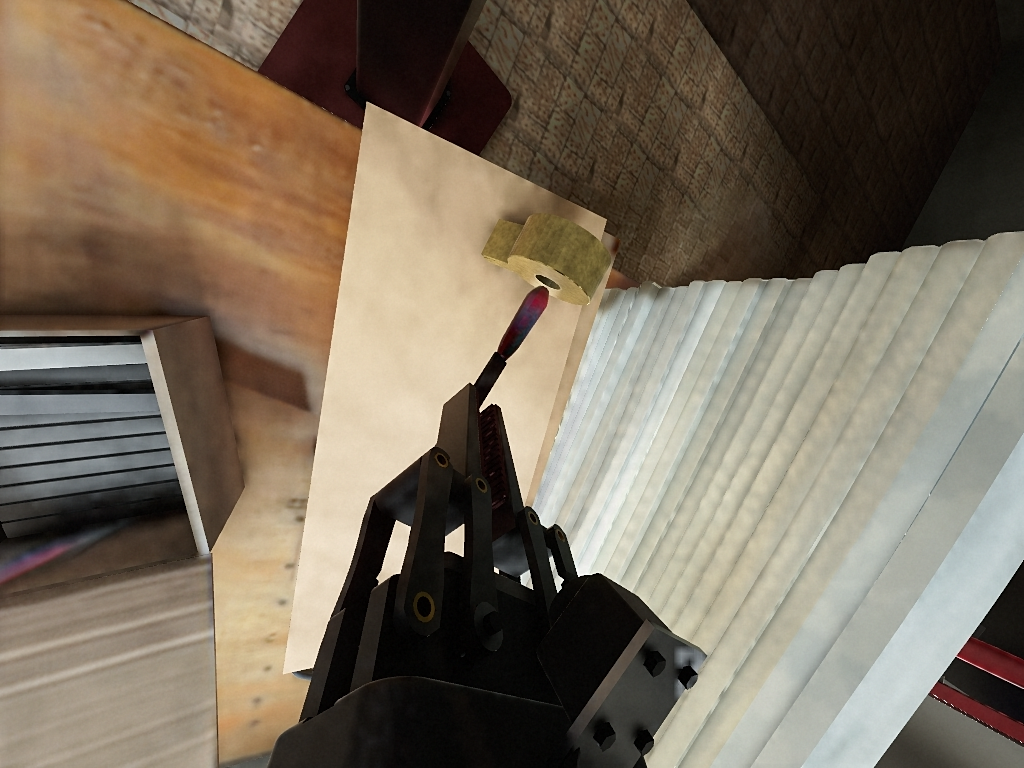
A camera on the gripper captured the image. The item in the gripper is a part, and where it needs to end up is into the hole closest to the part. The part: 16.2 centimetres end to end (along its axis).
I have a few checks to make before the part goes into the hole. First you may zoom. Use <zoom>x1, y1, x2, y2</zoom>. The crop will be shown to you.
<zoom>490, 250, 600, 360</zoom>
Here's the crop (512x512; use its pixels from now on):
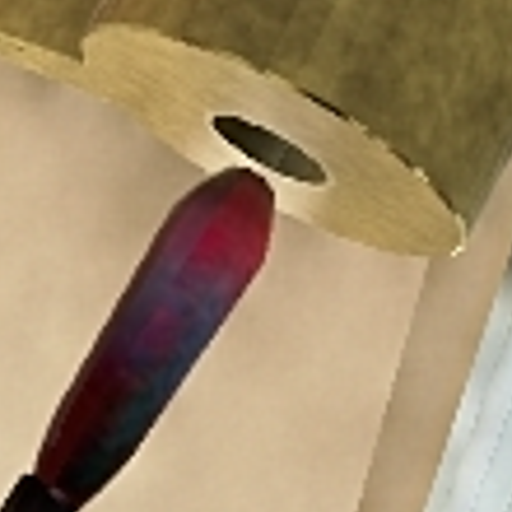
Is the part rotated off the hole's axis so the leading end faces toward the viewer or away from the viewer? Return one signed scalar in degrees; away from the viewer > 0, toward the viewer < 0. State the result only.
23
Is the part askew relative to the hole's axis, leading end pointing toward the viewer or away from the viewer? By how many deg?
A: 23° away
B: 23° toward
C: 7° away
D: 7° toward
A
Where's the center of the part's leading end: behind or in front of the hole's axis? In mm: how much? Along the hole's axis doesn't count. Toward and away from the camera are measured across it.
Unclear from this view: probably between 2.0 mm in front and 10.0 mm behind. A closer look or another angle would help.
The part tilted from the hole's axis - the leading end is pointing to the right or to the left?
right
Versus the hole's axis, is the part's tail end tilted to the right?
no
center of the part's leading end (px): (246, 189)
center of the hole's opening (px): (269, 150)
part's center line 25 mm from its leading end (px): (171, 309)
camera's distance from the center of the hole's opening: 24.7 cm
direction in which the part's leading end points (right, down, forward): [0.48, -0.81, 0.34]
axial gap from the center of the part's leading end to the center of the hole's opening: 6.8 mm
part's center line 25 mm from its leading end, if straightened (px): (169, 334)
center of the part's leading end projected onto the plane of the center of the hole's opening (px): (267, 149)
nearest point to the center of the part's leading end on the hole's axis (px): (248, 190)
